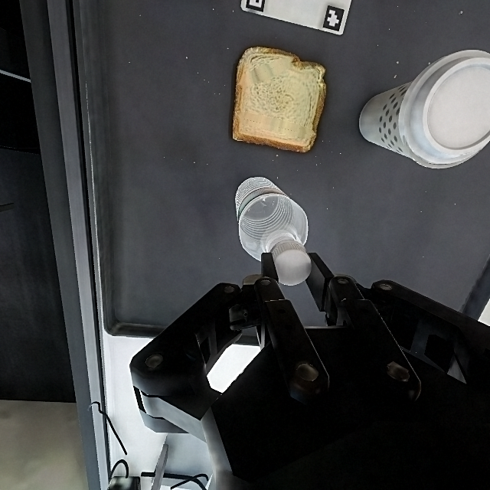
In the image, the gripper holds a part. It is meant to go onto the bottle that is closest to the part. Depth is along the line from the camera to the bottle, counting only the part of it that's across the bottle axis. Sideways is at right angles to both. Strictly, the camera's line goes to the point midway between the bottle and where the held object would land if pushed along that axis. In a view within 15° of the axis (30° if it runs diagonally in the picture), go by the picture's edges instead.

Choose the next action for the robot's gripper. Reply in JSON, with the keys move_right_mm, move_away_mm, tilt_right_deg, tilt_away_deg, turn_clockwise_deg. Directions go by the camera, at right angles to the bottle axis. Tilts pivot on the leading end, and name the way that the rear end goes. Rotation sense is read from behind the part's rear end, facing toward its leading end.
{"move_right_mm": -0.3, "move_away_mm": -4.6, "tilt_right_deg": 1, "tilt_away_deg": 1, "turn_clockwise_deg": 0}
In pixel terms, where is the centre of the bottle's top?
(283, 251)
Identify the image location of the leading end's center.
(287, 257)
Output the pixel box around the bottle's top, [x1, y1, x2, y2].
[267, 236, 299, 265]
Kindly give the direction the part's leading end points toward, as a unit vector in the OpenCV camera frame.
[-0.03, -0.36, 0.93]
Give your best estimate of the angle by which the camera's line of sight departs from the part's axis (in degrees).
26.3
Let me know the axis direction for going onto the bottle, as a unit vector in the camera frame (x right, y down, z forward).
[-0.05, -0.37, 0.93]
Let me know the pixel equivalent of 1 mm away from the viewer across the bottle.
1.3
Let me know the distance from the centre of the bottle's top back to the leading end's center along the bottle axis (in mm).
2.8
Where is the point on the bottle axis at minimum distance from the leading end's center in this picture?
(284, 252)
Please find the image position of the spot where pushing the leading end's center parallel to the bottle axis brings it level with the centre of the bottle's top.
(286, 256)
